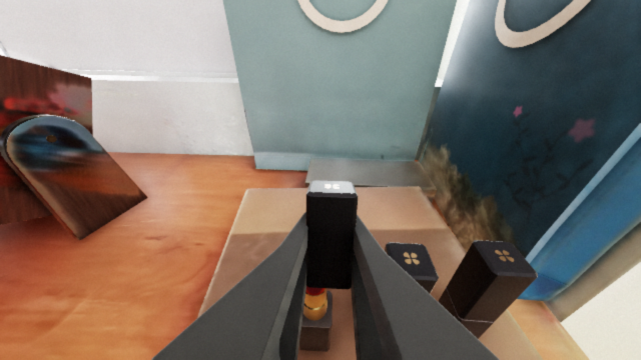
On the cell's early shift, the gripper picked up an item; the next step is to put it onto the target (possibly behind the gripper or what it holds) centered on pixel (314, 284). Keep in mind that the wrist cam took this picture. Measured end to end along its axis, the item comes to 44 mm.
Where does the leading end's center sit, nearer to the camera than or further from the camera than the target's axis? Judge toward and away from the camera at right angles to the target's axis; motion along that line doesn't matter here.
Nearer
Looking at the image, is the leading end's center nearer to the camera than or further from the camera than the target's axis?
Nearer
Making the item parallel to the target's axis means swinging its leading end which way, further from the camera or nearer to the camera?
Further
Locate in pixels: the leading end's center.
[328, 272]
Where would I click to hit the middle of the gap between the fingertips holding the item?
[330, 222]
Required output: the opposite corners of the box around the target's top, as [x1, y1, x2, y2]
[302, 273, 327, 296]
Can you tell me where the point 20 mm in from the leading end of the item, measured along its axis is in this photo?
[330, 235]
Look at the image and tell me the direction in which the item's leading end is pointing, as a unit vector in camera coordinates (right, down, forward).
[-0.02, 0.97, 0.26]
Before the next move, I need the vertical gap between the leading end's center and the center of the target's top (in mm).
14
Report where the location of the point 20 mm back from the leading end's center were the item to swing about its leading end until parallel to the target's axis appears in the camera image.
[330, 245]
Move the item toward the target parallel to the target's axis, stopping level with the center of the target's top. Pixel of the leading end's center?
[327, 288]
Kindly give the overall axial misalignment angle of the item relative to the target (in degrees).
19
